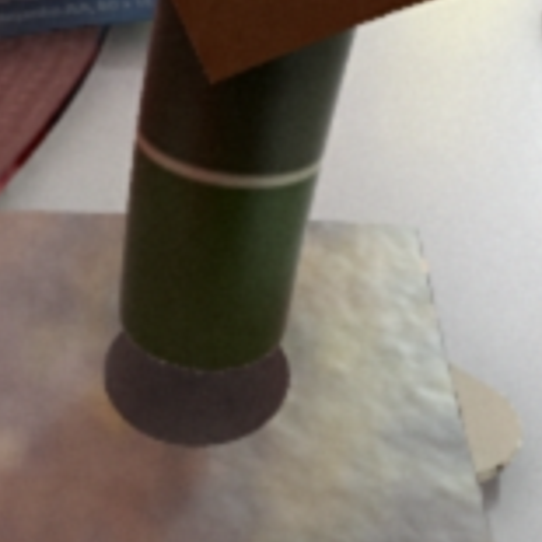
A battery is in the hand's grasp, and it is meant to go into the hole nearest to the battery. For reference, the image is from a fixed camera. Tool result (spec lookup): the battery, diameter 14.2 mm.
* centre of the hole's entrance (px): [196, 370]
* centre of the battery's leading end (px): [200, 334]
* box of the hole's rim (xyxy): [102, 303, 289, 446]
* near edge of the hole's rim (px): [194, 446]
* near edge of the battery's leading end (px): [198, 386]
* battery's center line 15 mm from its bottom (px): [224, 173]
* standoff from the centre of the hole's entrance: 4 mm
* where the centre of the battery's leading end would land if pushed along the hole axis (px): [198, 364]
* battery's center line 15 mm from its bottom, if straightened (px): [210, 188]

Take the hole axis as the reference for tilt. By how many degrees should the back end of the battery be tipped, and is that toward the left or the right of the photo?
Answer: 4°, toward the left.

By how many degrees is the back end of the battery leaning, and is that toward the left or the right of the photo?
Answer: 4°, toward the right.

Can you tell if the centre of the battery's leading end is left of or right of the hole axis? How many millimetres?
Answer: 0 mm

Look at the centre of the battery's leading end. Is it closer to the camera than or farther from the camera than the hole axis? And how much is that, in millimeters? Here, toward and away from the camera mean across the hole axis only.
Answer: 1 mm farther

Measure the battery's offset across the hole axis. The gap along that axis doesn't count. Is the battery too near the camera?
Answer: No

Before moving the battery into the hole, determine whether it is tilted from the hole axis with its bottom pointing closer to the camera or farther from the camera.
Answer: closer

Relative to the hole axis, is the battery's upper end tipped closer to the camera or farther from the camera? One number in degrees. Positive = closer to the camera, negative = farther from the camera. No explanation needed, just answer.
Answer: -9
